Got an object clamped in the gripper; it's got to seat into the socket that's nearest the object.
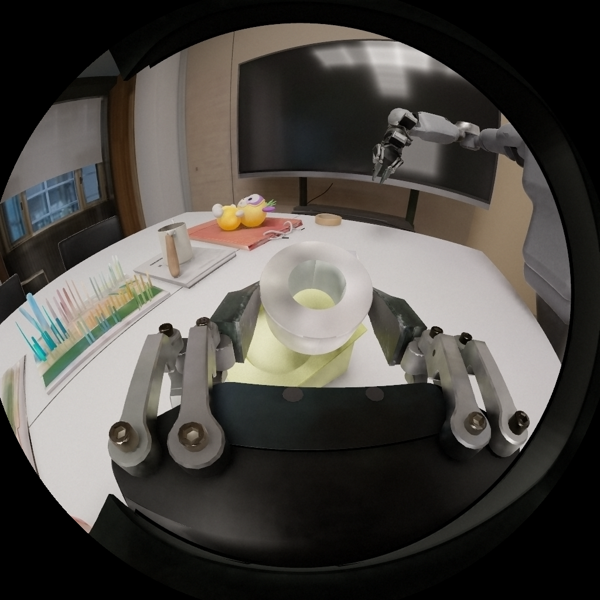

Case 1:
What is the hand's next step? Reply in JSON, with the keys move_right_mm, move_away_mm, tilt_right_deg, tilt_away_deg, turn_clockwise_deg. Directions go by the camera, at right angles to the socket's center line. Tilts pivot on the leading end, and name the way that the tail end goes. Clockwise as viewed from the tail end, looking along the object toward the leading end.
{"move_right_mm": -25.2, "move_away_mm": -8.8, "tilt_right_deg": 0, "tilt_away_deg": -4, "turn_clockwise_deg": 0}
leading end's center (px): (312, 309)
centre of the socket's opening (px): (277, 333)
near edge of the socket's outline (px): (275, 373)
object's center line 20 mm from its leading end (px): (315, 294)
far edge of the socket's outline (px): (279, 297)
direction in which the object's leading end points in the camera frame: [-0.03, 0.47, 0.88]
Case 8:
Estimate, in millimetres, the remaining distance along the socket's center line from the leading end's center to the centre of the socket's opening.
Hard to tell at this size: about 25 to 43 mm. A closer look would help.
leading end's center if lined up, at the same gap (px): (274, 320)
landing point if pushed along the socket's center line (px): (308, 324)
